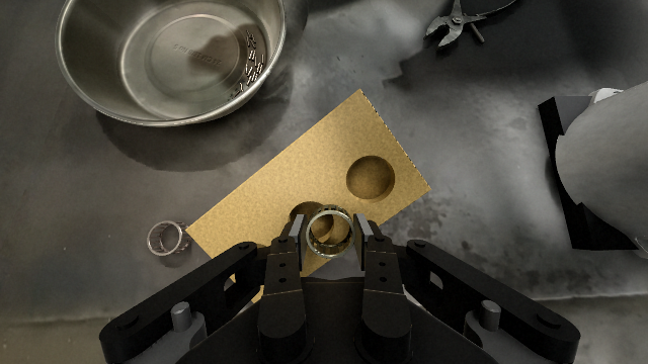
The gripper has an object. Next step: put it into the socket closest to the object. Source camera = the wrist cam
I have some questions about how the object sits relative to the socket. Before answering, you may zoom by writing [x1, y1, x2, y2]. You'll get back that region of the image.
[250, 160, 400, 310]
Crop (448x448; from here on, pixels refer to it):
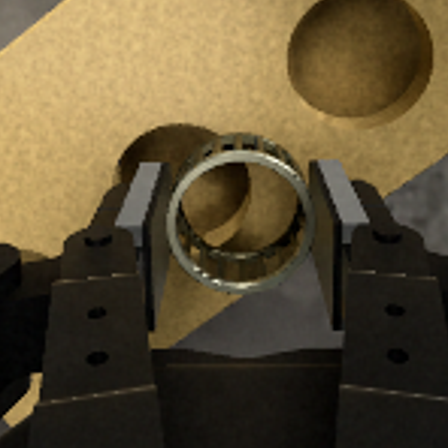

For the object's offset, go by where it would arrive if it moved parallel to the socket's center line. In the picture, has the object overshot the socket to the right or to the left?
It has overshot to the right.

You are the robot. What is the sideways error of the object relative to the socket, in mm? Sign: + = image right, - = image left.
+14.7 mm
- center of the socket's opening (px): [181, 190]
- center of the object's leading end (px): [239, 197]
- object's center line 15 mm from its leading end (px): [240, 219]
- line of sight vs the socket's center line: 22.4 degrees
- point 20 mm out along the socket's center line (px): [174, 224]
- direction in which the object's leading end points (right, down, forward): [0.02, -0.14, 0.99]
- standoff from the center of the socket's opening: 1.8 mm
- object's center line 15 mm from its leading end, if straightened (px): [240, 223]
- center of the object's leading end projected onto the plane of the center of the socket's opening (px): [239, 194]
